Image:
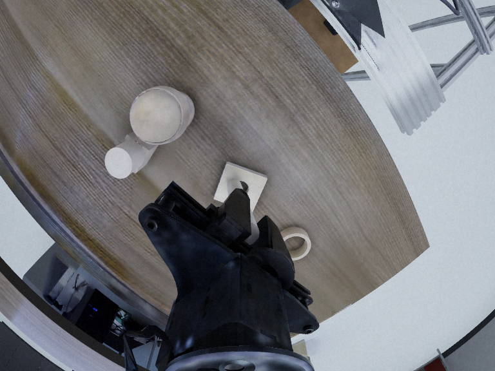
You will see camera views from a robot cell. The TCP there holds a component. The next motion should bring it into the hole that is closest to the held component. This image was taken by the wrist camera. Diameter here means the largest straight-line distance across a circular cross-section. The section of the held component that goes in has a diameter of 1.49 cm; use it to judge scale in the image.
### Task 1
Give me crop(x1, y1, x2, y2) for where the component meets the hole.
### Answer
crop(190, 160, 290, 260)
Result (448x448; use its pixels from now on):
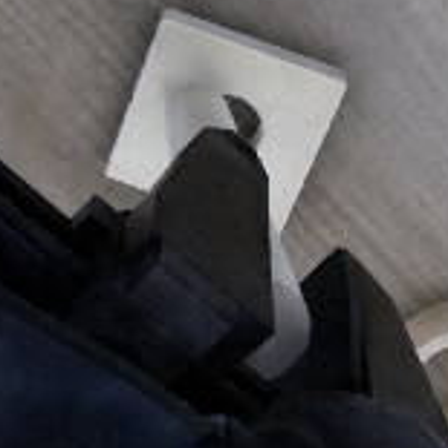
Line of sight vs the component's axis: 14 deg
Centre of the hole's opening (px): (225, 130)
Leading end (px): (196, 114)
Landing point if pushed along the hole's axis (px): (197, 109)
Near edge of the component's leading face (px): (198, 83)
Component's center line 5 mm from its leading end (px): (198, 120)
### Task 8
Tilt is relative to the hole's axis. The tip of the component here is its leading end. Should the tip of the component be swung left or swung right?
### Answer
It should be swung right.
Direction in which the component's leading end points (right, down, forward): [-0.13, -0.23, 0.96]
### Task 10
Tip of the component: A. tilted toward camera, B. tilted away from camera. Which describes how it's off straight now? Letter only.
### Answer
B
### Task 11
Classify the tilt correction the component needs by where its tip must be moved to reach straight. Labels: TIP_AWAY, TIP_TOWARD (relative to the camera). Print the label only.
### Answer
TIP_TOWARD
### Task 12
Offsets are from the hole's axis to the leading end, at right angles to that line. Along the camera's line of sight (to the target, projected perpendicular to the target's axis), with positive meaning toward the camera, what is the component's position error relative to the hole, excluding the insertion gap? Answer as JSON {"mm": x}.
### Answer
{"mm": 4.7}
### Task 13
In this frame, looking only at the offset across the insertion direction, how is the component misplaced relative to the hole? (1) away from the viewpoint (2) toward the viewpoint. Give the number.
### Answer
2
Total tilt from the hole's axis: 11 deg
